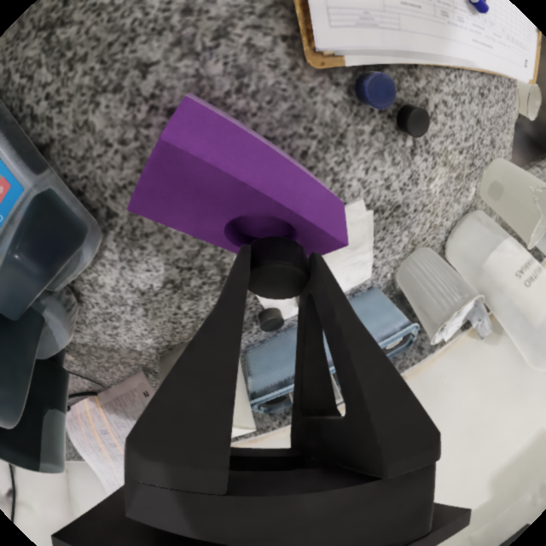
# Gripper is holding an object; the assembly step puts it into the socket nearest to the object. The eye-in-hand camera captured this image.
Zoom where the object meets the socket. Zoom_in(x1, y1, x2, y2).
zoom_in(180, 180, 370, 370)
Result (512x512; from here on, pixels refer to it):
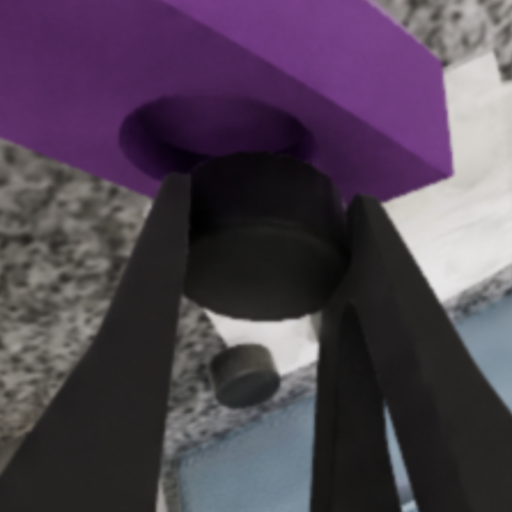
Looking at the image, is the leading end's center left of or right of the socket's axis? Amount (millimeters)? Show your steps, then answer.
Leading end at [258, 208], socket at [218, 150]
Gap along the axis ≈ 8.2 mm
Pushed straight in, it lands at [261, 161]
Its miss has a component of 43.7 px right
Scale that way ≈ 6.38 px/mm
Offset = 43.7 / 6.38 = 6.8 mm
Final answer: 6.8 mm right
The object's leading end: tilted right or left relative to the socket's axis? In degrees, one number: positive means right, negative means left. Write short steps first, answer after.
Leading end at [258, 208]
10 mm back along its center line: [258, 261]
If it were straight, that would be at [255, 269]
The difference has a component of 2.5 px right
At about 6.86 px/mm, that's 2.5 / 6.86 = 0.4 mm
Its rear end leans asin(0.4 / 10) = 2° that way, so its leading end points left
Final answer: -2
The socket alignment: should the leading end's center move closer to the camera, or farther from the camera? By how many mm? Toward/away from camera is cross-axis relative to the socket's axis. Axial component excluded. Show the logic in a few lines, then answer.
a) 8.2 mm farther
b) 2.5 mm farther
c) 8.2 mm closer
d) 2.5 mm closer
Leading end at [258, 208], socket at [218, 150]
Gap along the axis ≈ 8.2 mm
Pushed straight in, it lands at [261, 161]
Its miss has a component of 8.0 px farther from the camera
Scale that way ≈ 3.22 px/mm
Offset = 8.0 / 3.22 = 2.5 mm
Final answer: d
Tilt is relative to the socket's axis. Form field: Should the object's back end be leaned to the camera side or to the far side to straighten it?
The back end should be leaned 13° to the far side.
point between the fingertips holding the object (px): [263, 208]
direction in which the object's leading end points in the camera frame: [0.01, -0.81, 0.58]
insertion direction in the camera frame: [0.05, -0.92, 0.38]
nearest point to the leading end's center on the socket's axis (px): [213, 197]
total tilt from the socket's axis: 13°
